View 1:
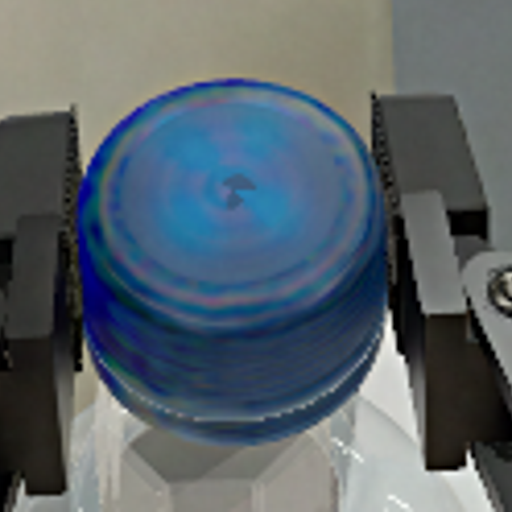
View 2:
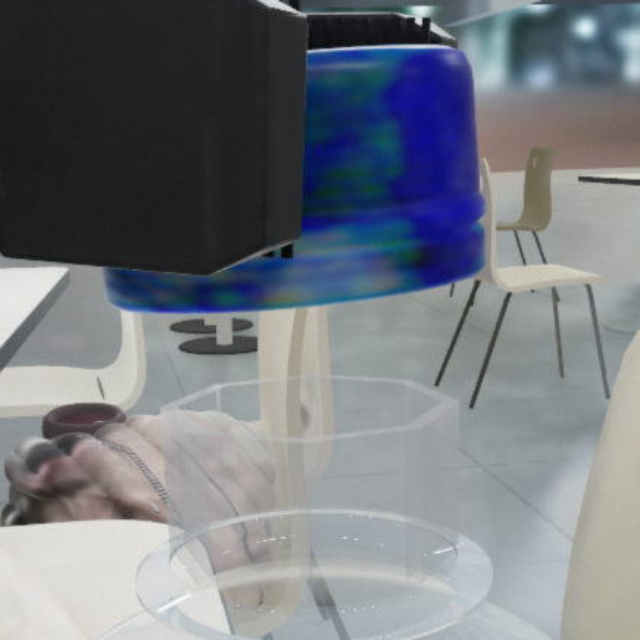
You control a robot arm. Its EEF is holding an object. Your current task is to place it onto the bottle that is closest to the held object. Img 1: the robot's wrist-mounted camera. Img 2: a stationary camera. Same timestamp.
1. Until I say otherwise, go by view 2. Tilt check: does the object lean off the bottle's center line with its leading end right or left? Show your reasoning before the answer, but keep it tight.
Leading end at (295,283)
10 mm back along its center line: (283,159)
If it were straight, that would be at (291,159)
The difference has a component of 7.2 px left
At about 12.35 px/mm, that's 7.2 / 12.35 = 0.6 mm
Its top leans asin(0.6 / 10) = 3° that way, so its leading end points right
Answer: Right
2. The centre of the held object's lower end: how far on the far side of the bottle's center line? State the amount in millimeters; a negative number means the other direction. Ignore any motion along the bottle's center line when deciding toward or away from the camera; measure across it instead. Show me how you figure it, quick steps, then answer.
View 2: leading end at (295,283), bottle at (309,404)
View 1: leading end at (234,305), bottle at (212,384)
Let g be the gap along the axis, d the offset away from view 2's camera, and s the offset to the right in view 2
s ≈ -0.9 mm
In view 2 it looks 10.1 mm out along the axis: 0.97 g + 0.23 d = 10.1
In view 1 it looks 2.8 mm across the axis (right is positive): -0.93 d - 0.36 s = 2.8
Solving: g = 11.0 mm, d = -2.7 mm
Answer: -2.7
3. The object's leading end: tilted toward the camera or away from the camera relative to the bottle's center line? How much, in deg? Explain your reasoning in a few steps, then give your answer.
If it were straight, the object would be seen about 83° from end-on
It's seen about 83° from end-on
Its top leans 83 - 83 = 0°
Answer: 0°
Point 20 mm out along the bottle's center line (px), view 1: (203,244)
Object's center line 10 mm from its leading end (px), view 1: (232,238)
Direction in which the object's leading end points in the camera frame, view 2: [0.09, 0.96, 0.26]
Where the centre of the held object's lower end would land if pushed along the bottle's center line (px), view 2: (299,411)
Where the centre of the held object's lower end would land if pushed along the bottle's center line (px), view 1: (238,380)
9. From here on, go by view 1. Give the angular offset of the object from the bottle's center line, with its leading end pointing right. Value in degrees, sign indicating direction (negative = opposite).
-1
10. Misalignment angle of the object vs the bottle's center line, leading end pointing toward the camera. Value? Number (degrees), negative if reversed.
-3
